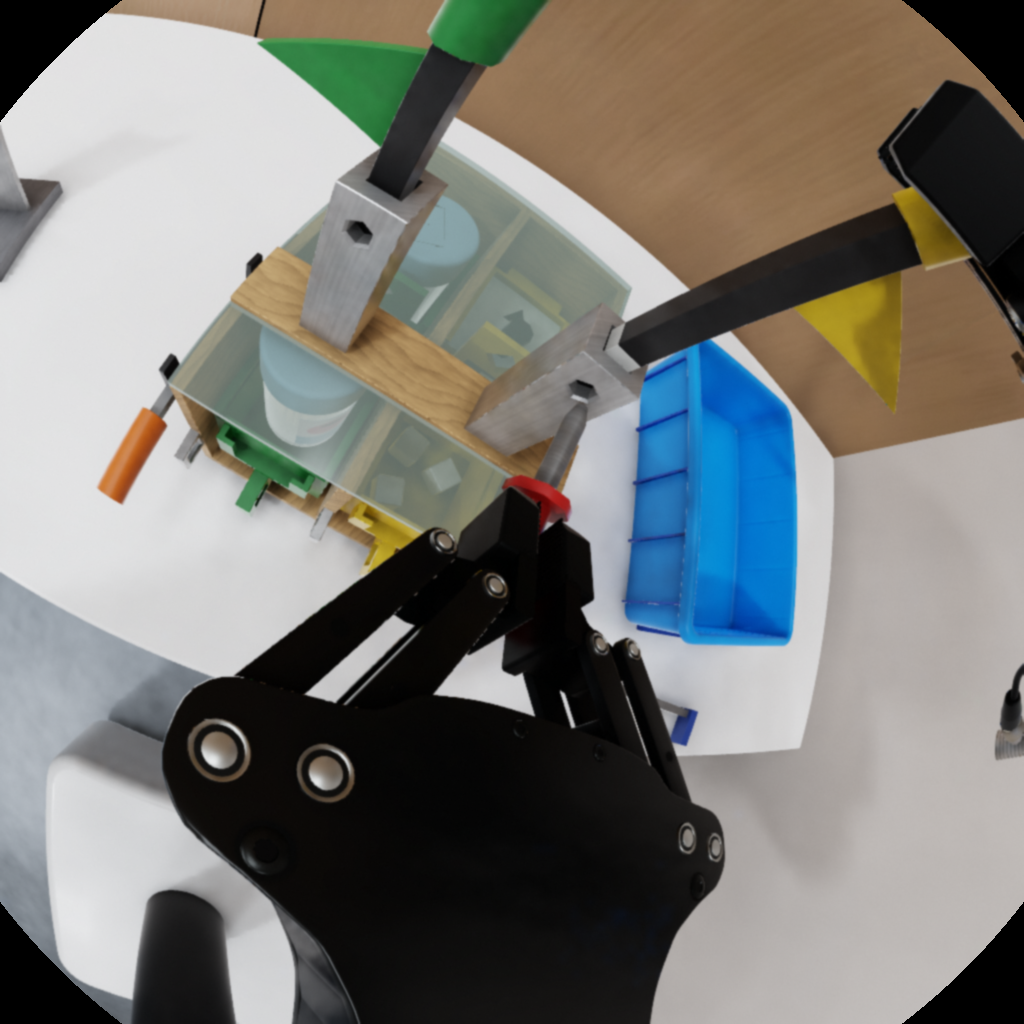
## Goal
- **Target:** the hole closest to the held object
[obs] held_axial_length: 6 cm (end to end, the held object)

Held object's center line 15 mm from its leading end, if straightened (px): [564, 454]
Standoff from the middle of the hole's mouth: 5.3 mm
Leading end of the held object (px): [582, 406]
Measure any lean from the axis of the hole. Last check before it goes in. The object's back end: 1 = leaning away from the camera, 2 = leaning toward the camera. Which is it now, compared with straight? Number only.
1
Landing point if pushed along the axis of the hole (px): [587, 391]
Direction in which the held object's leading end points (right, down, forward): [0.43, -0.85, 0.30]
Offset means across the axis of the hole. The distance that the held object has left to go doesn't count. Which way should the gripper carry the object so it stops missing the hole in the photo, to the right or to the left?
It should carry it to the left.
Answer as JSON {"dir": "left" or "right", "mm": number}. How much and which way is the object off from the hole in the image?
{"dir": "right", "mm": 1.4}
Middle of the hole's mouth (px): [582, 391]
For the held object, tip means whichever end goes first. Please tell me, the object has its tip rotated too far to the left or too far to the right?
Too far to the right.
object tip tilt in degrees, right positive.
4
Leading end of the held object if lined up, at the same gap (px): [576, 406]
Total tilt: 5°
